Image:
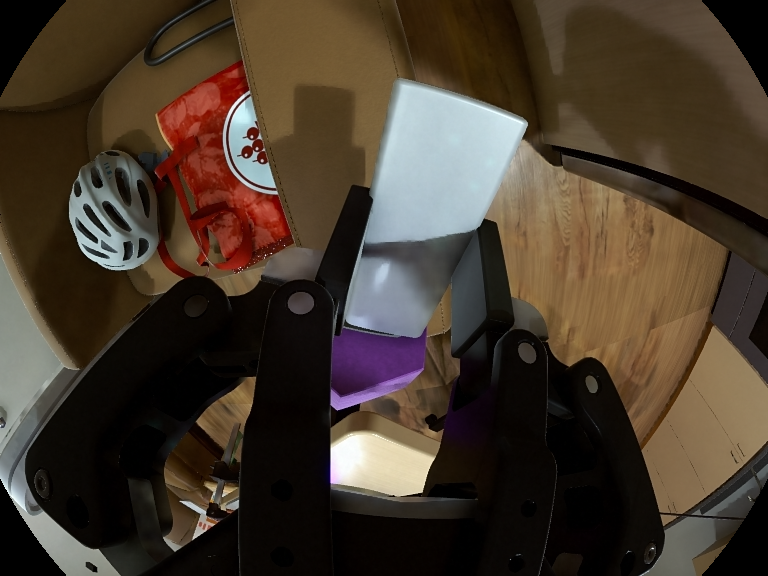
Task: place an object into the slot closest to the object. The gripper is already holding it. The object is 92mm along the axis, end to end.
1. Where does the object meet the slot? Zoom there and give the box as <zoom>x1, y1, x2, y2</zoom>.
<zoom>200, 0, 630, 430</zoom>
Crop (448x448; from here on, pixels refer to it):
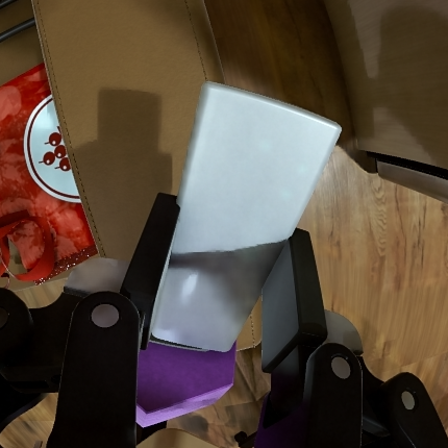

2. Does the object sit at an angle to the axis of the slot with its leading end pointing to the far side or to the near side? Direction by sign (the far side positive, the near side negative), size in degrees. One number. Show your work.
If it were straight, the object would be seen about 29° from end-on
It's seen about 35° from end-on
Its rear end leans 35 - 29 = 6° to the far side, so its leading end points to the near side
Answer: -6

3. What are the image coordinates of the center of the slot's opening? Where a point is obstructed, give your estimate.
[164, 329]

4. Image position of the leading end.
[191, 339]

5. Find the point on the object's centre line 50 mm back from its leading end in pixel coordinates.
[226, 242]

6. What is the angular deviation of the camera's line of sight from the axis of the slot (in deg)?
29 degrees

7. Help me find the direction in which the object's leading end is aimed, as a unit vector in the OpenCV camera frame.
[-0.20, 0.64, 0.74]

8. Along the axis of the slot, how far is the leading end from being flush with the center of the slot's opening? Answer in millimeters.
1.1 mm

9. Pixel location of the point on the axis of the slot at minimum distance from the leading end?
[164, 327]

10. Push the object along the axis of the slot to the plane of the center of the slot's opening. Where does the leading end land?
[190, 340]

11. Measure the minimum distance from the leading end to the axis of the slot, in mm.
11.8 mm
